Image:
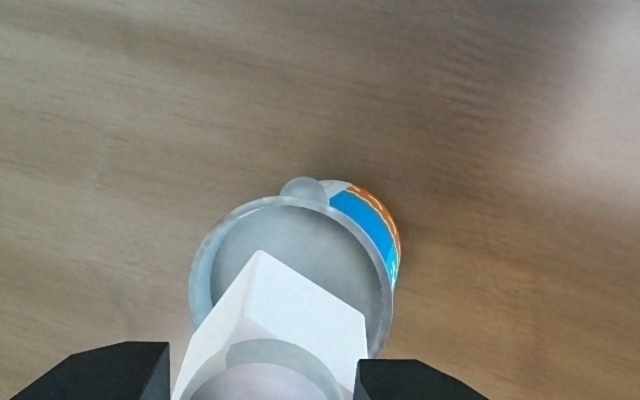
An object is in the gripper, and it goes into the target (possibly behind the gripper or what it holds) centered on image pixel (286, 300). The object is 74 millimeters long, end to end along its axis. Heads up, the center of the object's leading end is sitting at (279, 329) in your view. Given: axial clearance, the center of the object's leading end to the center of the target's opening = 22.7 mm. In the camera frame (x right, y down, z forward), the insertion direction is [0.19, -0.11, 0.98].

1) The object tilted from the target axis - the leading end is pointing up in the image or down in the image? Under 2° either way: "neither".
Down
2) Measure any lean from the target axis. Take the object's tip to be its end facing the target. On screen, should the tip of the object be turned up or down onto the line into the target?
up
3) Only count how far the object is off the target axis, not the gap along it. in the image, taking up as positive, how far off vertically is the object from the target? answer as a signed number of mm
-1.3 mm
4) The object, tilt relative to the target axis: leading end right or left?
Left
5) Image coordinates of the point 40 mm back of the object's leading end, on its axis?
(268, 379)
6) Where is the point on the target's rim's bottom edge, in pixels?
(287, 392)
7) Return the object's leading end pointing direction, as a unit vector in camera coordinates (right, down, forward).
[-0.02, -0.02, 1.00]
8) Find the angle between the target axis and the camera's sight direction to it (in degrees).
22°
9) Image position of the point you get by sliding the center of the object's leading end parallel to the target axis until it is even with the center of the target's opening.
(298, 305)
